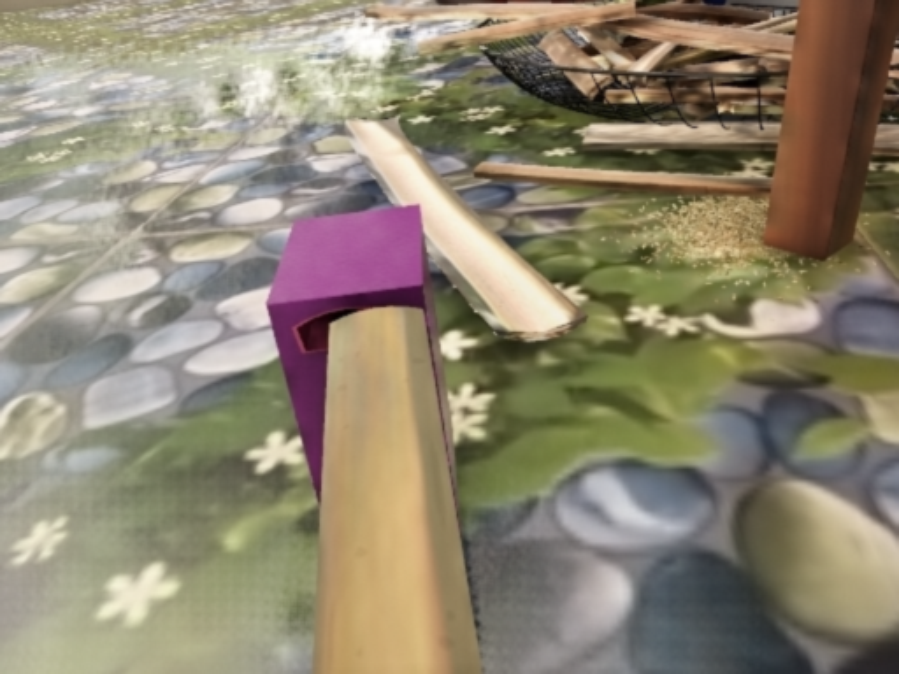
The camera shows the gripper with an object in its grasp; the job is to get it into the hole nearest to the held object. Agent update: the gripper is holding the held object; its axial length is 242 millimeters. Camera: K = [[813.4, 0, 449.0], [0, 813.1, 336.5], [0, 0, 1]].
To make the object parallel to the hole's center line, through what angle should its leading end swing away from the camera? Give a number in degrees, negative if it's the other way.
0.2
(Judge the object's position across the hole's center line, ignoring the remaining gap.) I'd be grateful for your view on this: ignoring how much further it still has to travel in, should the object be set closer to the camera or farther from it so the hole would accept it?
farther
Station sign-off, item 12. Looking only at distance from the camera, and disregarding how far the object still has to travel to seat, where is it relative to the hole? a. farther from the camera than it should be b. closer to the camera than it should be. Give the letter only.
b
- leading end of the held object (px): (377, 320)
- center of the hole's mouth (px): (349, 327)
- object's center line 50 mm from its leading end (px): (384, 451)
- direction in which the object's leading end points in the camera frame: [-0.10, -0.49, 0.86]
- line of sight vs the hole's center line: 28.6 deg
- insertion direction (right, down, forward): [-0.04, -0.48, 0.87]
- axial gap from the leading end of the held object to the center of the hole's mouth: 5.3 mm
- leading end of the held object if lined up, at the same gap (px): (348, 337)
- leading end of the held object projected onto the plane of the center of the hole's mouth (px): (378, 310)
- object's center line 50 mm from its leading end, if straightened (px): (367, 449)
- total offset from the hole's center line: 8.4 mm
